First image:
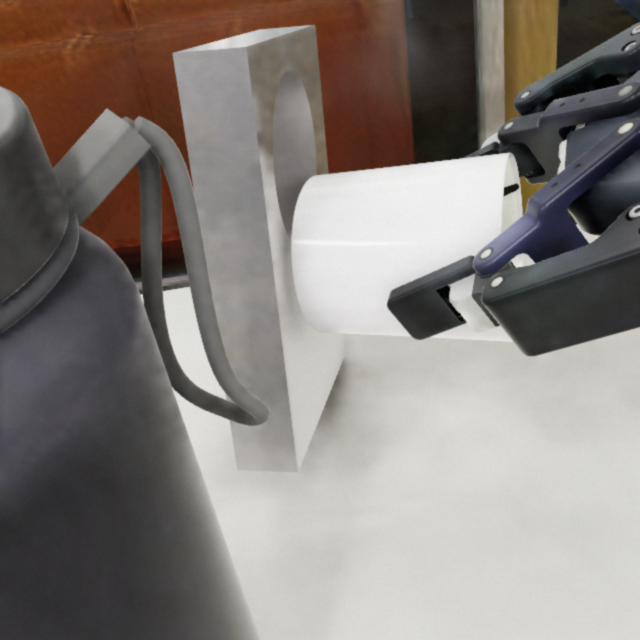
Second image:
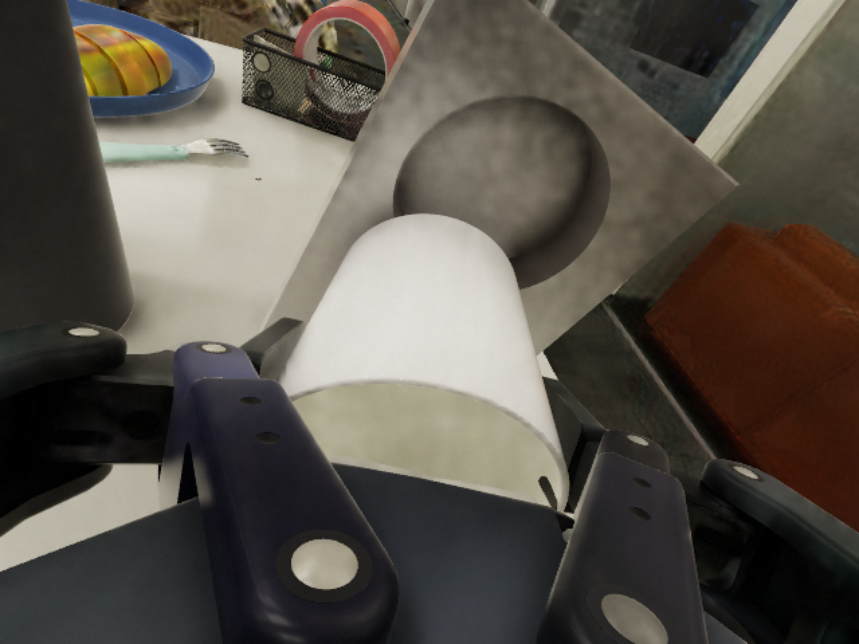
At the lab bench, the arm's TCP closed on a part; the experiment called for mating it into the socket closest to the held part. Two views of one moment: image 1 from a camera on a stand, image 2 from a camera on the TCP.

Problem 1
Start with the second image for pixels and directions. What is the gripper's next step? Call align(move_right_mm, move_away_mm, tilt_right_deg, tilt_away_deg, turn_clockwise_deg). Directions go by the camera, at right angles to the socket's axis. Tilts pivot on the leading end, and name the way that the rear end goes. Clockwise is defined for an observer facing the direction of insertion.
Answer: align(28.0, -27.9, 3, 6, 0)
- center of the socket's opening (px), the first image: [297, 159]
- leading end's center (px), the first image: [319, 254]
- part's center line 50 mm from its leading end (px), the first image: [437, 250]
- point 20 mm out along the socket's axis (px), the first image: [345, 157]
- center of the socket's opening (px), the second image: [499, 210]
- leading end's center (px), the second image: [427, 296]
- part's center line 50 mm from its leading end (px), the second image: [414, 396]
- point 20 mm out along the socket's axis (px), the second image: [508, 244]
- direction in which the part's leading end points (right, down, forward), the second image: [0.07, -0.60, 0.79]
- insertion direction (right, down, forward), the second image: [0.00, -0.68, 0.73]
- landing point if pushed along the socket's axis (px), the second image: [427, 285]
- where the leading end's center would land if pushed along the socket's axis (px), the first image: [304, 254]
